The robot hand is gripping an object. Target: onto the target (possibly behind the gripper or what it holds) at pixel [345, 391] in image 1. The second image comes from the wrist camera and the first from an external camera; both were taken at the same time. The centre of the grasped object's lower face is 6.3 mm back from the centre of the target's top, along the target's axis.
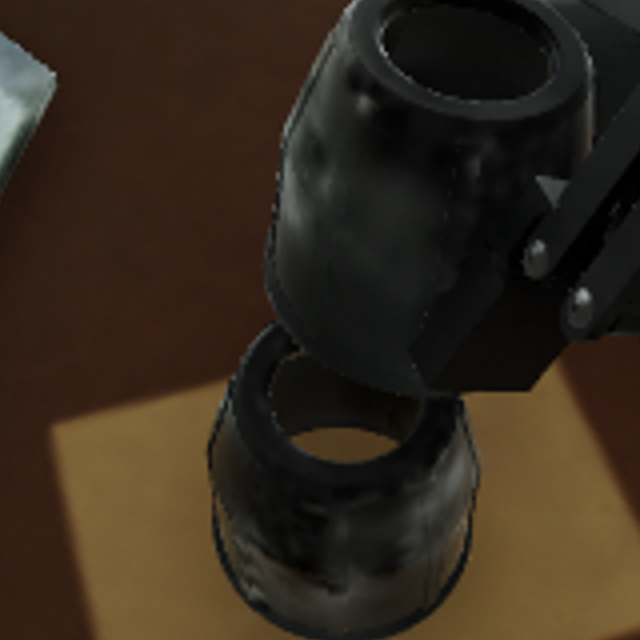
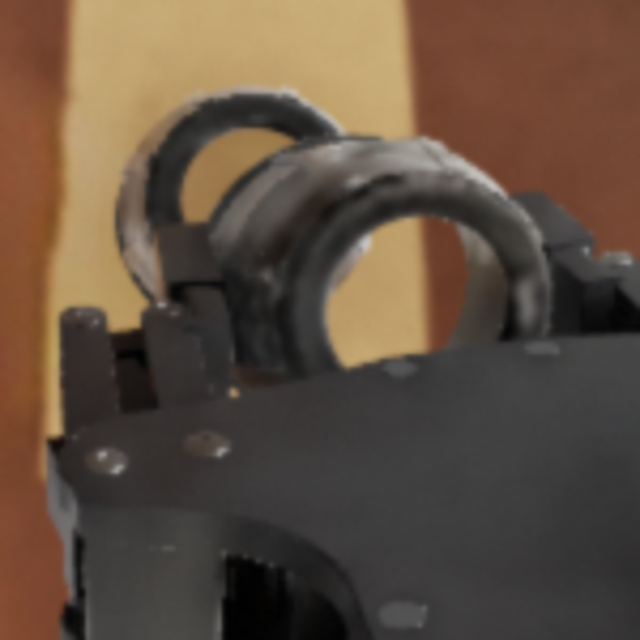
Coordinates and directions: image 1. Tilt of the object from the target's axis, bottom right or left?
left

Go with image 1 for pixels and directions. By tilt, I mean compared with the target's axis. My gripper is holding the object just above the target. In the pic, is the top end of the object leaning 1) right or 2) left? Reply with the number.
1

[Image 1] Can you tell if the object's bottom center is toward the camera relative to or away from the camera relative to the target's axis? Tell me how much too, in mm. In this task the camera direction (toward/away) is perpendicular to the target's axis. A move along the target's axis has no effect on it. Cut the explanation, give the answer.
away, 17.4 mm

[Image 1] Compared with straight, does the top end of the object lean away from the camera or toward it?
away
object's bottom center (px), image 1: [413, 278]
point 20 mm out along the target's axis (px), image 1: [348, 315]
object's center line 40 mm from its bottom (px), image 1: [460, 76]
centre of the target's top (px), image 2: [253, 196]
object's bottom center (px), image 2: [342, 281]
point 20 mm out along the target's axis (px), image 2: [262, 183]
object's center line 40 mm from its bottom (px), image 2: [409, 304]
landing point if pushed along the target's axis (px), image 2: [337, 283]
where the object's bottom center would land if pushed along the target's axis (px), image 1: [411, 301]

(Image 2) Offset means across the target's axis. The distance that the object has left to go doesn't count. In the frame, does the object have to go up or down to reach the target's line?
It has to go up in the frame.

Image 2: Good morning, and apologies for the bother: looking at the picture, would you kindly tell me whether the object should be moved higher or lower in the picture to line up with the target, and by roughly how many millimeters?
Higher, by 15.0 mm
